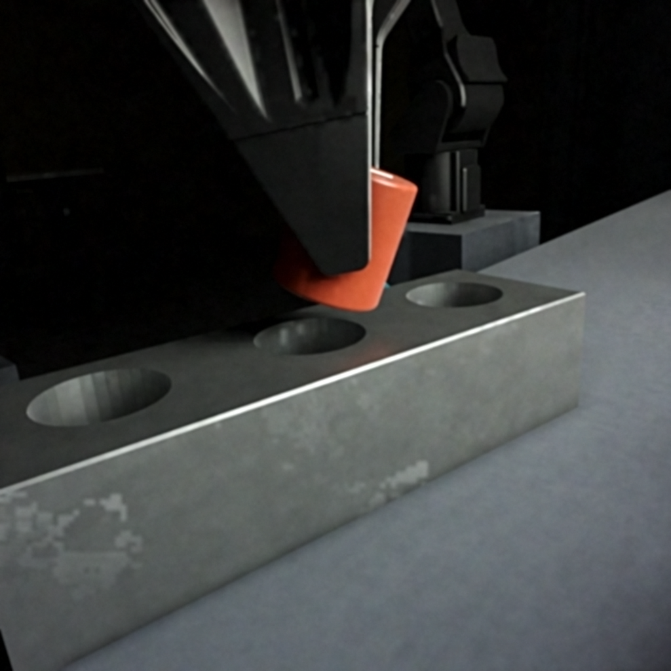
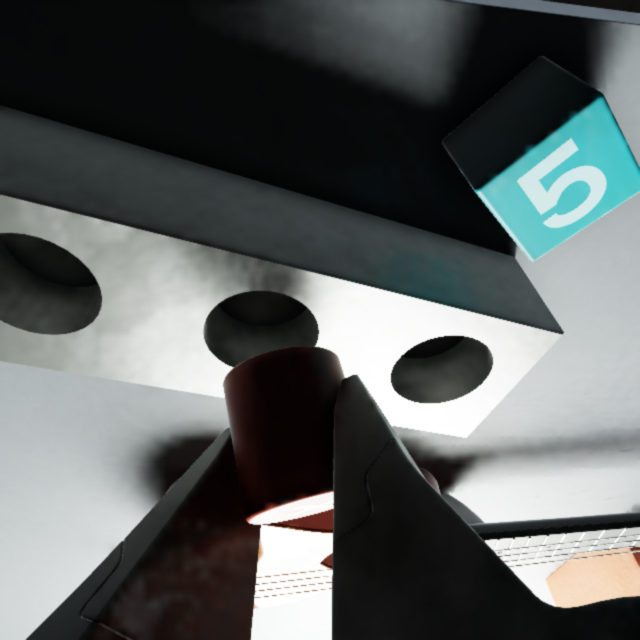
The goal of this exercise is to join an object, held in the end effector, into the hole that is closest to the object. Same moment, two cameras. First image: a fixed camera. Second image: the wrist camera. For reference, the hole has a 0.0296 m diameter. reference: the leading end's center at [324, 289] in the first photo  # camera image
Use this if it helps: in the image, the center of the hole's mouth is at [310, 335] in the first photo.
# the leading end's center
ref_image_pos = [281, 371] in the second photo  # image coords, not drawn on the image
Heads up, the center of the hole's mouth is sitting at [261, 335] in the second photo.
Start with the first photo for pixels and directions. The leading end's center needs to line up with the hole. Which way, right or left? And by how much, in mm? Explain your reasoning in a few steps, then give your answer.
Leading end at [324, 289], hole at [310, 335]
Gap along the axis ≈ 11.2 mm
Pushed straight in, it lands at [327, 330]
Its miss has a component of 17.9 px right
Scale that way ≈ 3.78 px/mm
Offset = 17.9 / 3.78 = 4.7 mm
Final answer: 4.7 mm left

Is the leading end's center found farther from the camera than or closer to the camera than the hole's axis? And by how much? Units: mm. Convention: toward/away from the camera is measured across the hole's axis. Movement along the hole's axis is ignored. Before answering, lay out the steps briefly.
The first photo: leading end at [324, 289], hole at [310, 335]
The second photo: leading end at [281, 371], hole at [261, 335]
Let g be the gap along the axis, d the offset away from the first photo's camera, and s the offset to the right in the first photo
s ≈ 4.7 mm
In the first photo it looks 11.5 mm out along the axis: 0.95 g + 0.31 d = 11.5
In the second photo it looks 8.9 mm out along the axis: 0.69 g - 0.5 d + 0.52 s = 8.9
Solving: g = 11.3 mm, d = 2.6 mm
Final answer: 2.6 mm farther

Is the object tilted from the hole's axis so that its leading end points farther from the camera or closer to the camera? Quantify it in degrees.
3° farther

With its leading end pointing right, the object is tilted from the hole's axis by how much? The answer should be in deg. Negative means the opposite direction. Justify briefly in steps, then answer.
Leading end at [324, 289]
10 mm back along its center line: [336, 253]
If it were straight, that would be at [321, 251]
The difference has a component of 14.4 px right
At about 3.91 px/mm, that's 14.4 / 3.91 = 3.7 mm
Its back end leans asin(3.7 / 10) = 22° that way, so its leading end points left
Final answer: -22
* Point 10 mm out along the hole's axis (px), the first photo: [306, 298]
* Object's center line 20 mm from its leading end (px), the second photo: [299, 451]
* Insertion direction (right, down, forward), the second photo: [-0.07, -0.67, 0.74]
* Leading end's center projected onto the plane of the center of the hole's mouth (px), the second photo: [281, 340]
